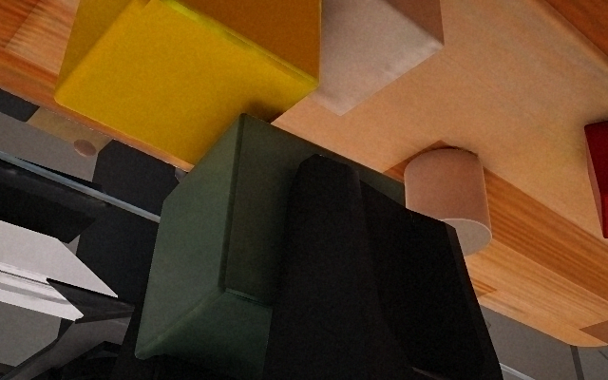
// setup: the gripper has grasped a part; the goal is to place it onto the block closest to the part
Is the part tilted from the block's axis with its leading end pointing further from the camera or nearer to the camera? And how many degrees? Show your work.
If it were straight, the part would be seen about 57° from end-on
It's seen about 55° from end-on
Its back end leans 57 - 55 = 2° nearer to the camera, so its leading end points further from the camera
Answer: 2 degrees further

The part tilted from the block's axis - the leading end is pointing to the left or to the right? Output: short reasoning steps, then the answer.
Leading end at (280, 190)
20 mm back along its center line: (271, 301)
If it were straight, that would be at (275, 302)
The difference has a component of 3.7 px to the left
At about 6.7 px/mm, that's 3.7 / 6.7 = 0.6 mm
Its back end leans asin(0.6 / 20) = 2° that way, so its leading end points to the right
Answer: right

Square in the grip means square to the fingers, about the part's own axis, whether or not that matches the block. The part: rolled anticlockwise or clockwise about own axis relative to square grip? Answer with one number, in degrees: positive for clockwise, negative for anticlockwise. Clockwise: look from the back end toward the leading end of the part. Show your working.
Across its leading end, its midline runs from (198, 158) to (354, 220)
Square in the fingers, that would run from (206, 150) to (345, 226)
So it's rolled about 10° anticlockwise
Answer: -10

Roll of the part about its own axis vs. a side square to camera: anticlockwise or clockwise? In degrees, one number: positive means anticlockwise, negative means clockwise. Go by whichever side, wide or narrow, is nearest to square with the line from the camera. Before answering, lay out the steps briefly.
Across its leading end, its midline runs from (198, 158) to (354, 220)
Square to the camera, that would run from (189, 183) to (371, 198)
So it's rolled about 28° clockwise
Answer: -28

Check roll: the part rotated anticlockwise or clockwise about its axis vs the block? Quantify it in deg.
9 degrees anticlockwise

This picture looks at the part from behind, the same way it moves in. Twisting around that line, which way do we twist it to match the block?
Clockwise.

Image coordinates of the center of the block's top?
(333, 48)

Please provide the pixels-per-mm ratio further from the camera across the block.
3.7

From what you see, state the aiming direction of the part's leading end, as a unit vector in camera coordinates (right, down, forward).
[0.05, -0.82, 0.57]

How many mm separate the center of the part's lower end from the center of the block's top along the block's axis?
32.8 mm
